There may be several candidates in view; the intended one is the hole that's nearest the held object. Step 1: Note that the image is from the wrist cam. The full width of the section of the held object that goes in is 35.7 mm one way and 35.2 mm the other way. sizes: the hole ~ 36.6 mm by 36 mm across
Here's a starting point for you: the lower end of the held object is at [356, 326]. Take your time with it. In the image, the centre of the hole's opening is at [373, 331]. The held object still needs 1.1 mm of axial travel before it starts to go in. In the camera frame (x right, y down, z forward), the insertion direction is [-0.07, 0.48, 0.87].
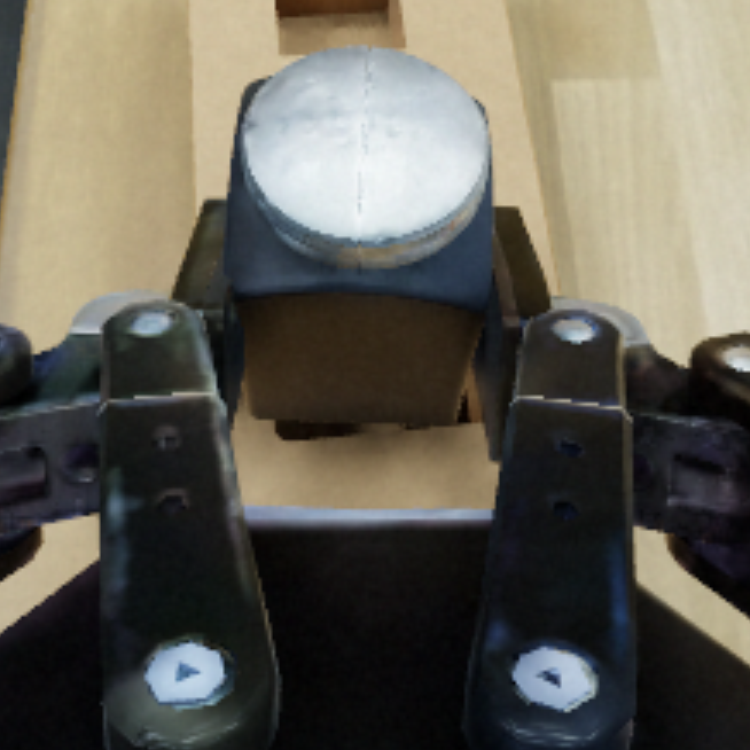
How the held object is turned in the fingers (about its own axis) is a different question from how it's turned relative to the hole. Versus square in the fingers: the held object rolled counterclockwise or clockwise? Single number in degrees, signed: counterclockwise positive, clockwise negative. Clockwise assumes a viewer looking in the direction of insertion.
-1.0
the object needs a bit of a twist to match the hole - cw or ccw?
ccw
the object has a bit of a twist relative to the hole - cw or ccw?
cw
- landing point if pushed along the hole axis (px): [356, 328]
